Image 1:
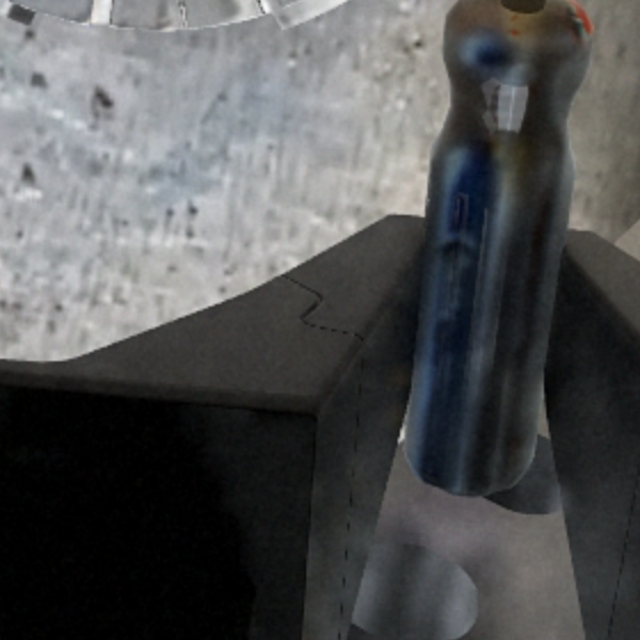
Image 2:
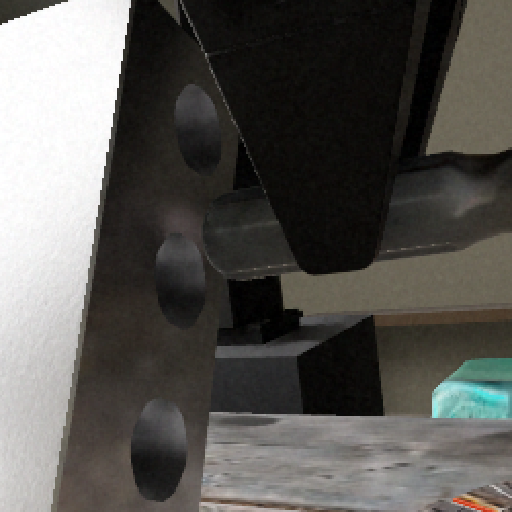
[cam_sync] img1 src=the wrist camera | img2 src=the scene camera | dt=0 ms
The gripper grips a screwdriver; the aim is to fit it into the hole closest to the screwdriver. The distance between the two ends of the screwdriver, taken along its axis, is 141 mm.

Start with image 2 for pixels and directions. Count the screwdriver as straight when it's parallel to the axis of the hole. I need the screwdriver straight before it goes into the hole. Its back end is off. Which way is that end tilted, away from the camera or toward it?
Away from the camera.

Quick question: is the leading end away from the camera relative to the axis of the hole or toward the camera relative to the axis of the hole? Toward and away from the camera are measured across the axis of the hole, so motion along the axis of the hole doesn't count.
away

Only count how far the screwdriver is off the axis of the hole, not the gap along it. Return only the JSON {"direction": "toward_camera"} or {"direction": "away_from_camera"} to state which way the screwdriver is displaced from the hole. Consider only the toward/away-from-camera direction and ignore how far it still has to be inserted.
{"direction": "away_from_camera"}
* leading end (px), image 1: (463, 472)
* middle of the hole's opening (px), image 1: (521, 469)
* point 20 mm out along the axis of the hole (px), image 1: (561, 326)
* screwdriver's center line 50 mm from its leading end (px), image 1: (517, 66)
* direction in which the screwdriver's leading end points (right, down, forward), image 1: [-0.08, 0.85, 0.52]
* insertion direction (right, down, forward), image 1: [-0.18, 0.84, 0.51]
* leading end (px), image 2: (212, 238)
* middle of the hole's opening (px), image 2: (181, 280)
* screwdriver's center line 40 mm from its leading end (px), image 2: (457, 207)
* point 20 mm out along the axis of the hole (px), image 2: (292, 271)
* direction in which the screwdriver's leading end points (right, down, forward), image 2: [-0.90, 0.08, 0.43]
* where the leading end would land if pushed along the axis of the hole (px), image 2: (198, 239)
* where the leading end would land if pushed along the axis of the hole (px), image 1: (458, 491)
